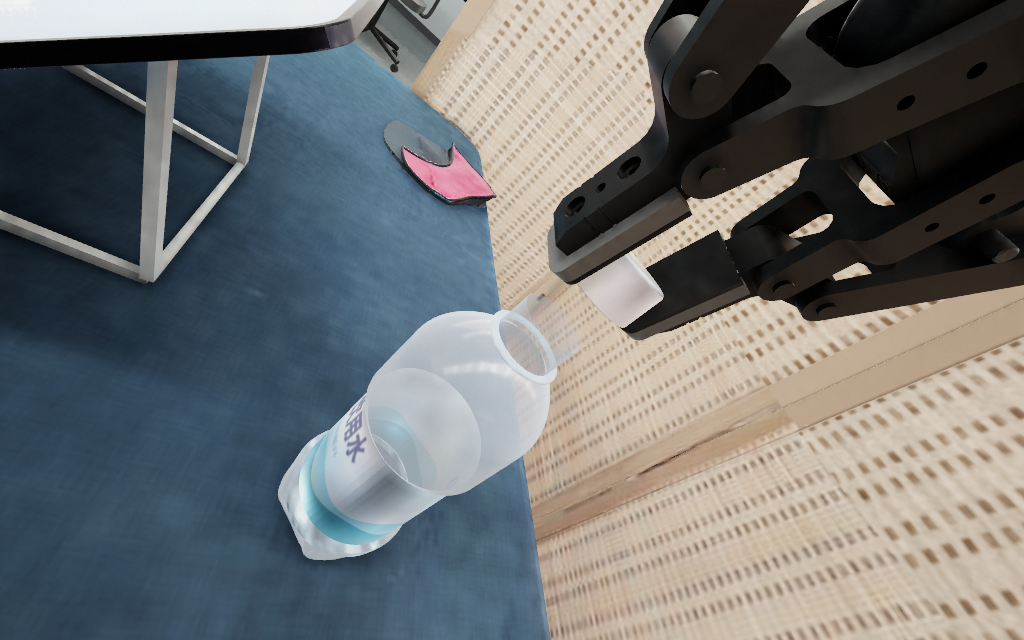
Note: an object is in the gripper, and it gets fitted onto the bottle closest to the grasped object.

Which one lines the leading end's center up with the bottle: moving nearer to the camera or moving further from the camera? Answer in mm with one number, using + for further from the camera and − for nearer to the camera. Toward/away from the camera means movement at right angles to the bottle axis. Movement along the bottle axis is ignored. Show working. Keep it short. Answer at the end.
Leading end at (594, 289), bottle at (526, 345)
Gap along the axis ≈ 31.6 mm
Pushed straight on, it lands at (525, 345)
Its miss has a component of 0.8 px nearer to the camera
Scale that way ≈ 1.35 px/mm
Offset = 0.8 / 1.35 = 0.6 mm
Final answer: 0.6
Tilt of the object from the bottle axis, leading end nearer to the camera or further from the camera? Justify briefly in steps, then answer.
Leading end at (594, 289)
10 mm back along its center line: (619, 269)
If it were straight, that would be at (619, 269)
The difference has a component of 0.7 px further from the camera
At about 0.7 px/mm, that's 0.7 / 0.7 = 1.0 mm
Its back end leans asin(1.0 / 10) = 6° that way, so its leading end points nearer to the camera
Final answer: Nearer
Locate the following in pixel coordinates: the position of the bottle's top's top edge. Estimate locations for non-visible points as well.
(498, 310)
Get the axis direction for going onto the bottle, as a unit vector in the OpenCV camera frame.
[-0.66, 0.59, 0.46]
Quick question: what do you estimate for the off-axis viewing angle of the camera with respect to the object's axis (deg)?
79
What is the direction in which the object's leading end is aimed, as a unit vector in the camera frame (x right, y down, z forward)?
[-0.70, 0.60, 0.38]
